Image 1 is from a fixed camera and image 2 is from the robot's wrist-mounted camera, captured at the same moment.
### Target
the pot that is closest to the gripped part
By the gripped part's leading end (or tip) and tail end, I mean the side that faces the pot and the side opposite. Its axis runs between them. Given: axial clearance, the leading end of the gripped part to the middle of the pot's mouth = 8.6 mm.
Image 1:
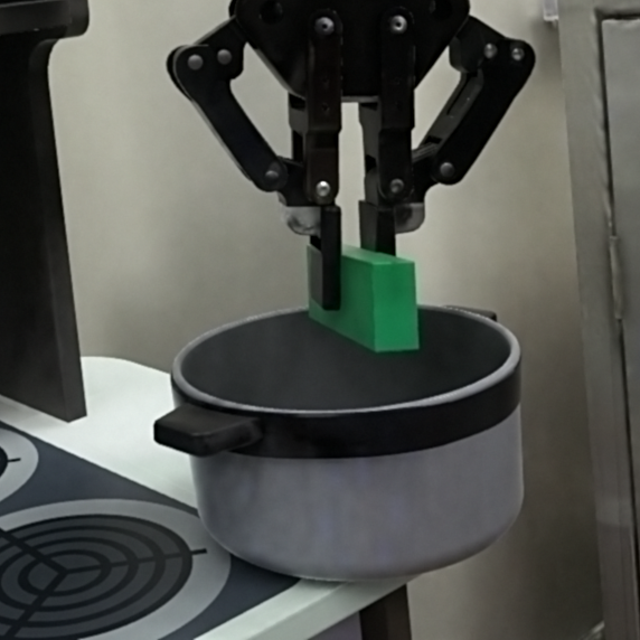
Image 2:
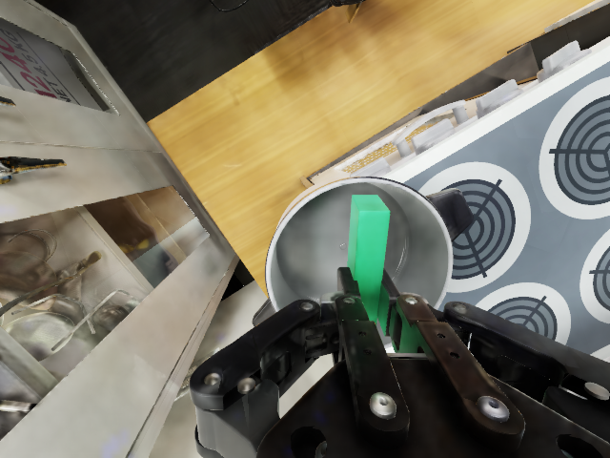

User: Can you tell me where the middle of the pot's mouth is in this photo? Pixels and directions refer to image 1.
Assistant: (341, 350)
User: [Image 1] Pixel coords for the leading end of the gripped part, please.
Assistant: (358, 332)
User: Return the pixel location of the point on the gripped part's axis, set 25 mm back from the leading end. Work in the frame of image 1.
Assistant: (354, 261)
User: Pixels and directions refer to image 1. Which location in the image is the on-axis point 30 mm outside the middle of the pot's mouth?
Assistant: (332, 269)
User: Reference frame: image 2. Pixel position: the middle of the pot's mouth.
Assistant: (361, 273)
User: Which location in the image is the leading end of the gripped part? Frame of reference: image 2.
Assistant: (358, 265)
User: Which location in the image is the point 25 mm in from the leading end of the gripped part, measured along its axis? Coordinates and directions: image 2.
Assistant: (366, 288)
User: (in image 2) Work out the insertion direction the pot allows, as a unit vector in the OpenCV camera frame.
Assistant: [-0.08, -0.24, 0.97]
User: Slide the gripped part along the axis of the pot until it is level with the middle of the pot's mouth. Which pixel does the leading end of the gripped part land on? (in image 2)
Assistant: (355, 260)
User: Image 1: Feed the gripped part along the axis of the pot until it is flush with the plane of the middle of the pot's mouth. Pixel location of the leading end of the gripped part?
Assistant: (361, 355)
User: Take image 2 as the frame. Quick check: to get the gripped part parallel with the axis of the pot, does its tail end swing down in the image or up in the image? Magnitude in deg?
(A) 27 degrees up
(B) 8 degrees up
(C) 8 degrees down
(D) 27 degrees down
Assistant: B
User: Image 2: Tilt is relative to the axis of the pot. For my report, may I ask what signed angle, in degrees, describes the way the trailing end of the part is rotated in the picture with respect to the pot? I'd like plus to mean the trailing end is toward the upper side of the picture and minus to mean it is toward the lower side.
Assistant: -8°
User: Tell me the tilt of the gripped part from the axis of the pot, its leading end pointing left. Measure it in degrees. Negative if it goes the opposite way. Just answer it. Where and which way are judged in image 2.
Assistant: -5
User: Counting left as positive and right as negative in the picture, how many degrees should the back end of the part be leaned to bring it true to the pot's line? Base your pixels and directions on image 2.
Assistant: -5°
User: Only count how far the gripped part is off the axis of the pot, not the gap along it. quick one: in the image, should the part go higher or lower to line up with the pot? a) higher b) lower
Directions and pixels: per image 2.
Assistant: b
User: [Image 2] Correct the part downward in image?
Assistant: Yes
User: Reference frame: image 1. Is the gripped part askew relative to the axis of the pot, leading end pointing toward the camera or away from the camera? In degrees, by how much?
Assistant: Toward, 9 degrees
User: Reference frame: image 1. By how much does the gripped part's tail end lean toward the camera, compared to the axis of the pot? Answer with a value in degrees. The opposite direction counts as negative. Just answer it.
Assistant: -9
